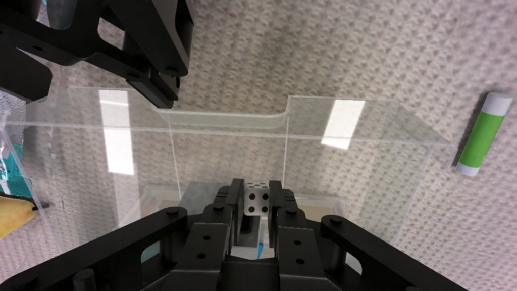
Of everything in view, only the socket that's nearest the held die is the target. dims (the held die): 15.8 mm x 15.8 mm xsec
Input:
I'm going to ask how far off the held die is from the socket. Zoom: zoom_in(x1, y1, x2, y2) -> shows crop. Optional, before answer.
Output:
zoom_in(160, 130, 320, 290)
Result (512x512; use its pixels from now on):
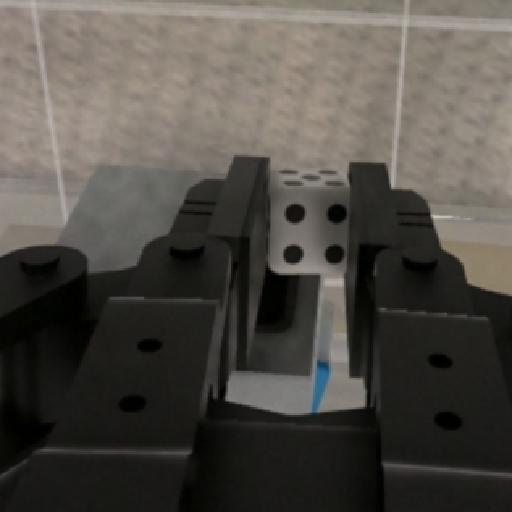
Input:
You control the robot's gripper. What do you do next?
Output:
Swing the held die's back end 2° to the left and 21° nearer to the camera, pivoting on its leading end. Roll it 12° clockwise, as seen from its back end. Shift the held die 1.35 cm to the left. Then slide it straight in.
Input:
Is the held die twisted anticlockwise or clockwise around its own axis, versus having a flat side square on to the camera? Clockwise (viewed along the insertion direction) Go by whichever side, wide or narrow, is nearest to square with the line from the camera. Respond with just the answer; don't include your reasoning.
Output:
Anticlockwise
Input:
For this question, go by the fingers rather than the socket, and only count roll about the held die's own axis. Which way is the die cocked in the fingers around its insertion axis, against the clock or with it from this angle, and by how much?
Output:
Against the clock, 9°
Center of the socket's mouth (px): (234, 280)
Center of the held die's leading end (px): (306, 260)
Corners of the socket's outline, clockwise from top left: (191, 240), (293, 247), (282, 325), (168, 316)
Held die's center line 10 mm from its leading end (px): (309, 208)
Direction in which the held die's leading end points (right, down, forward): [-0.05, 0.99, 0.12]
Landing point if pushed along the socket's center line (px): (306, 283)
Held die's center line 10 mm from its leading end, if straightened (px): (308, 218)
